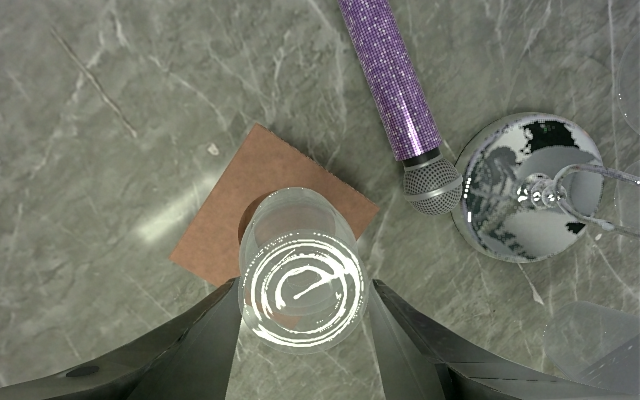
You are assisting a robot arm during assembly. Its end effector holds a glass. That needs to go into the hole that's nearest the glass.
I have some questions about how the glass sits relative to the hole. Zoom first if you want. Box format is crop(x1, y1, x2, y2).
crop(170, 130, 380, 340)
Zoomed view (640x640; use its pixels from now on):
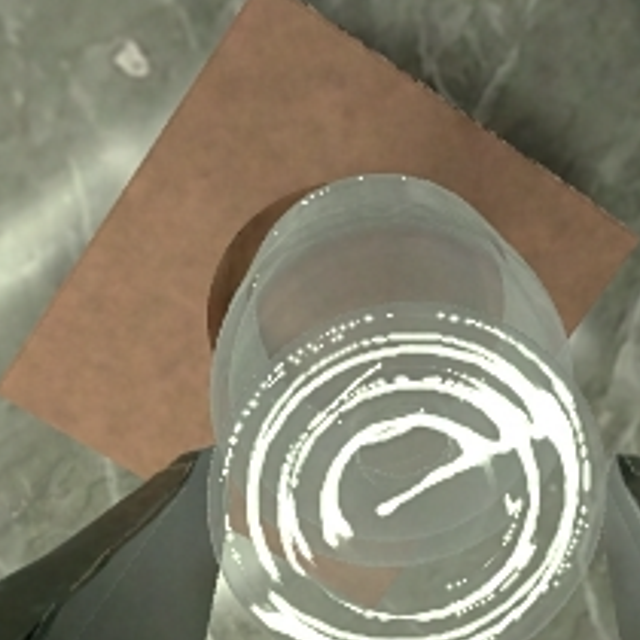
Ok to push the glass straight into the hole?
Not yet. Swing the glass's back end 2 degrees left and 2 degrees to the far side, pivoting on its leading end. Shift the glass 8.1 mm left and 4.8 mm to the far side. Then push it straight in.
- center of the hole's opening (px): (349, 320)
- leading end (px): (382, 305)
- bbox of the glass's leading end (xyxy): [246, 172, 513, 432]
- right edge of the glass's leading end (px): (513, 311)
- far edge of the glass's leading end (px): (374, 432)
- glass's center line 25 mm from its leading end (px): (386, 331)
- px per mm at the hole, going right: 3.9
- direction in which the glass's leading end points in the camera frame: [-0.11, -0.14, 0.98]
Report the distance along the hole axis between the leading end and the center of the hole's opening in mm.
Unclear at this size: about 0 to 8 mm. A closer look would settle it.
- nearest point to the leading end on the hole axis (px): (349, 322)
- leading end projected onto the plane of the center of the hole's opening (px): (382, 303)
